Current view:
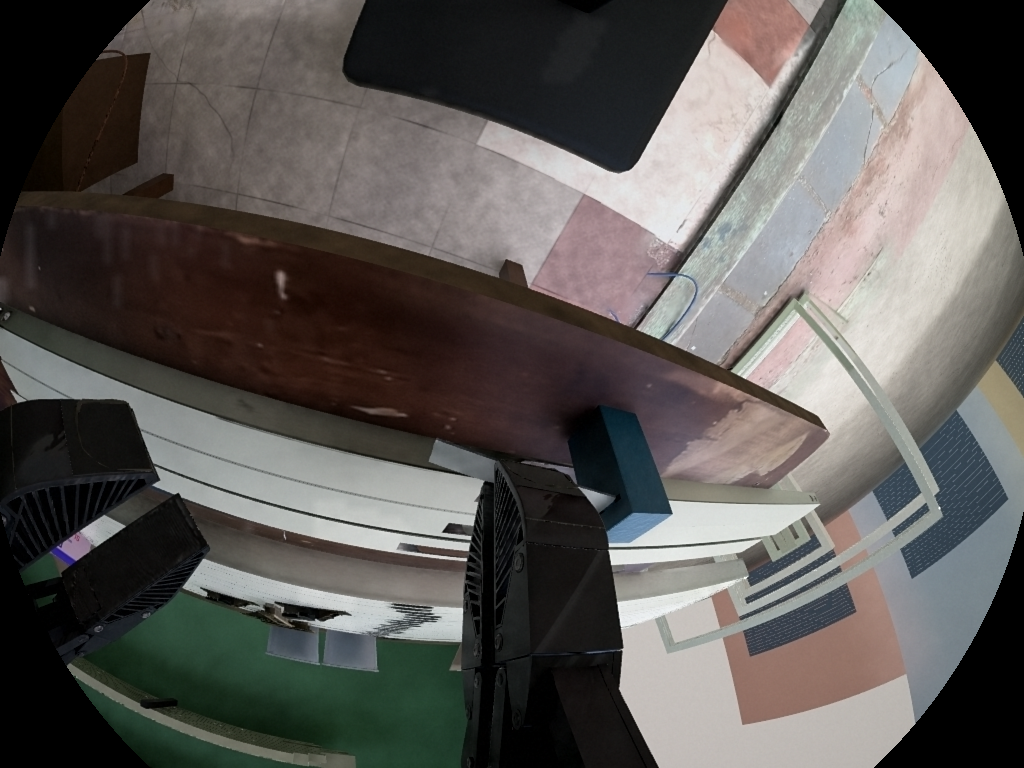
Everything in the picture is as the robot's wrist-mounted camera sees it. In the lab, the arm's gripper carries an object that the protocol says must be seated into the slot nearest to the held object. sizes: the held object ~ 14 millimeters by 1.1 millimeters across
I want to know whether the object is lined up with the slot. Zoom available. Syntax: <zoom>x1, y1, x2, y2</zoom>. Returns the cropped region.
<zoom>560, 440, 660, 540</zoom>
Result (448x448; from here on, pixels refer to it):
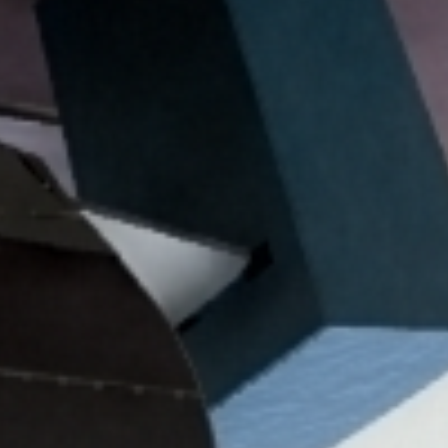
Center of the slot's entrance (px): (221, 289)
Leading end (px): (212, 293)
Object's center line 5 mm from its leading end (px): (167, 281)
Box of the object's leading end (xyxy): [172, 250, 254, 333]
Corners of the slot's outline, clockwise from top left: (173, 314), (266, 239), (273, 262), (178, 336)
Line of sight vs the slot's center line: 51°
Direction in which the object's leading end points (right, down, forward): [0.92, 0.35, 0.16]
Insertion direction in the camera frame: [0.91, 0.23, 0.35]
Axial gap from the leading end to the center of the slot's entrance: 0.24 cm
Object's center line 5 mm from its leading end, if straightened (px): (170, 290)
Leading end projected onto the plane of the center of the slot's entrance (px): (231, 294)

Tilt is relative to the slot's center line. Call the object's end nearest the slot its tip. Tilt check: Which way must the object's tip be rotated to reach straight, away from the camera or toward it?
The tip must be rotated 9° away from the camera.

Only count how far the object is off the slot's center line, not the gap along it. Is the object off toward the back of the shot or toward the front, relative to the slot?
Toward the front

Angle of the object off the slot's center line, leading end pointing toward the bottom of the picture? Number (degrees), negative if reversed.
10

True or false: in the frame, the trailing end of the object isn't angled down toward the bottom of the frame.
True
